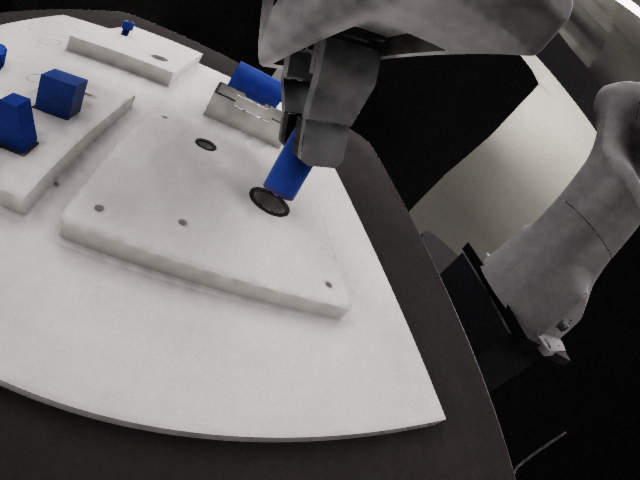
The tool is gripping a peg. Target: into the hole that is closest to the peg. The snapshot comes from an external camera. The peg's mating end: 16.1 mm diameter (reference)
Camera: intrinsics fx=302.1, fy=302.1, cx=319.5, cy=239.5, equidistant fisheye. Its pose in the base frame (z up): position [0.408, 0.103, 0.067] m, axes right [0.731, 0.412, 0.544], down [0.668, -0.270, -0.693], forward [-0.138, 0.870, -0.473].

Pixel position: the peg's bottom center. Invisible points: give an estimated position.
(277, 192)

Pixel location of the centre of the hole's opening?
(269, 201)

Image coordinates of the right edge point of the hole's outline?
(285, 210)

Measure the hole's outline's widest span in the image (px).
35 px

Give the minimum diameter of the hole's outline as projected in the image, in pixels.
17 px

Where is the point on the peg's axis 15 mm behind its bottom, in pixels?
(293, 164)

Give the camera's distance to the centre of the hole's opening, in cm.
14.6 cm

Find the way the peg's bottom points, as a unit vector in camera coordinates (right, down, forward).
[-0.50, 0.83, 0.27]

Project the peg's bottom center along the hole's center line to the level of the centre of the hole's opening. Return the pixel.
(270, 203)

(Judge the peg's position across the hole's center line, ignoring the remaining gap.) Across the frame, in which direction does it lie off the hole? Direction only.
right

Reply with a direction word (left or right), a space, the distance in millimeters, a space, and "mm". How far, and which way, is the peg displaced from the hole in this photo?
right 1.0 mm

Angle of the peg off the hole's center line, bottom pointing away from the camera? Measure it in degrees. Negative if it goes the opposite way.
-14

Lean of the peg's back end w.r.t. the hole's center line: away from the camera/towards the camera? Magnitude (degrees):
Away, 14°

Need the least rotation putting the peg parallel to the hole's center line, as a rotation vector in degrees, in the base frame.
[11, 9, 0]

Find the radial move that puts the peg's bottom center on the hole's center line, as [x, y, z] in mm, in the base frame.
[-1.6, 1.3, 0.0]

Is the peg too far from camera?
No

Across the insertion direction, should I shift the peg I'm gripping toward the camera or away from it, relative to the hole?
I should shift it away from the camera.

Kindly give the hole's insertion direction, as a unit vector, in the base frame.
[0.00, 0.00, -1.00]

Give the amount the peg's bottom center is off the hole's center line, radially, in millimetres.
2.0 mm

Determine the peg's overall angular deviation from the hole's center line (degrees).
14°
